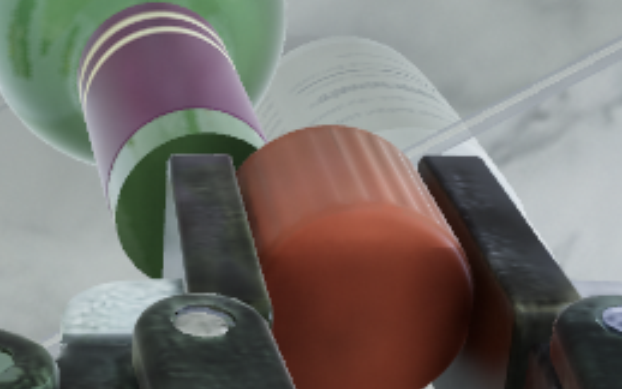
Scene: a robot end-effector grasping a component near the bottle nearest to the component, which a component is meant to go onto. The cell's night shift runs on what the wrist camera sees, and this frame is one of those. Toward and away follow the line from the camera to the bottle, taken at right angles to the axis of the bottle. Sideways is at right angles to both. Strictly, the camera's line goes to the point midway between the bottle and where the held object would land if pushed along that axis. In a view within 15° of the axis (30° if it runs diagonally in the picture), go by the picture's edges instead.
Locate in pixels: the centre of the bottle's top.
(201, 213)
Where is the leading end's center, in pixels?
(322, 222)
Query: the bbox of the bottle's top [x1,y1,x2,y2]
[114, 132, 288, 291]
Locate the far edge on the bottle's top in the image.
(233, 284)
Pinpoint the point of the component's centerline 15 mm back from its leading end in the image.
(346, 283)
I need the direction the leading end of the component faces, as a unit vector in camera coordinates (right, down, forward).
[-0.01, -0.39, 0.92]
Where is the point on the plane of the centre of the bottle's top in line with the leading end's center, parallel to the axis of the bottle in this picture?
(306, 192)
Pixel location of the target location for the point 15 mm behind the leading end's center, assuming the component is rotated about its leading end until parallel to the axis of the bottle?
(354, 284)
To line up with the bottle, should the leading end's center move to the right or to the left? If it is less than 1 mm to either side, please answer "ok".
Left
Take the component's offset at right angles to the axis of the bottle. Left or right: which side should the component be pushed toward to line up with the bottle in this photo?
left
